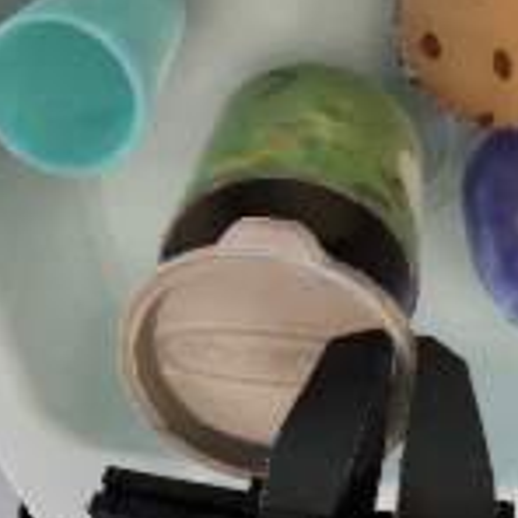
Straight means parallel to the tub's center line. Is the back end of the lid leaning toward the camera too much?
Yes
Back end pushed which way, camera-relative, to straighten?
Away from the camera.
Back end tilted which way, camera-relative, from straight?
Toward the camera.
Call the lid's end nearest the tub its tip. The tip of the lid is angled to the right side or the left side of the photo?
It is angled to the right side.
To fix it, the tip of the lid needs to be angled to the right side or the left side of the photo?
It needs to be angled to the left side.
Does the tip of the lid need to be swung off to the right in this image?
No.
